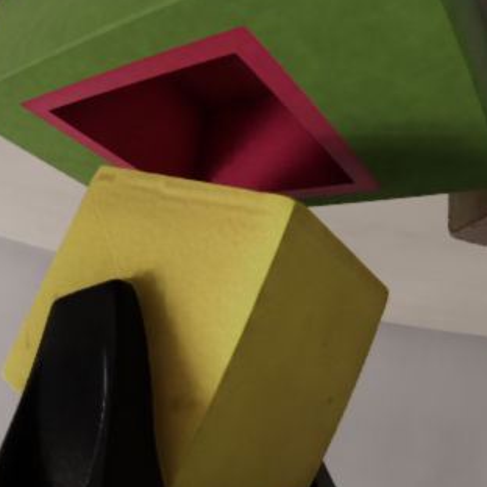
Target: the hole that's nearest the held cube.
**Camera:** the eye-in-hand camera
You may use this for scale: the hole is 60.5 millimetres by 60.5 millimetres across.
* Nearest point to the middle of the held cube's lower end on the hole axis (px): [189, 214]
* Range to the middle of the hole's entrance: 13.6 cm
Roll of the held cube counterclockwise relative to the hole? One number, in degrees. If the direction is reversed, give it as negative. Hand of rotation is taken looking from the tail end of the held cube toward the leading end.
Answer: -1
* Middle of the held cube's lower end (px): [250, 231]
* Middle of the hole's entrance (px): [203, 147]
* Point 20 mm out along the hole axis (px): [188, 218]
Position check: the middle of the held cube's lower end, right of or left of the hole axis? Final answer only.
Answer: Right
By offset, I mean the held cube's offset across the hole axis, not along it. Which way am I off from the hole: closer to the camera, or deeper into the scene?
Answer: Deeper into the scene.
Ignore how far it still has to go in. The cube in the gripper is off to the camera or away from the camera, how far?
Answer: Away from the camera, 4 mm.
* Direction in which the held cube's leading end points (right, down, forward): [0.40, -0.87, 0.28]
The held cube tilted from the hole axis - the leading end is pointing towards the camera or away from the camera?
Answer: Towards
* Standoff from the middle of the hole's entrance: 19 mm
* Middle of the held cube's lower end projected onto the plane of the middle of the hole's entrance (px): [261, 164]
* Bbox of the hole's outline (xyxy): [47, 51, 355, 200]
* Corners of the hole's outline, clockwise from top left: [47, 110], [234, 51], [355, 183], [186, 200]
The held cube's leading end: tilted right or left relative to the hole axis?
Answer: Right
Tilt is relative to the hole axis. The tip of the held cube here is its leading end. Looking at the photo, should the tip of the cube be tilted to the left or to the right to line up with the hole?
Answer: To the left.
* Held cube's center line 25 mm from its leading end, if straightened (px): [233, 327]
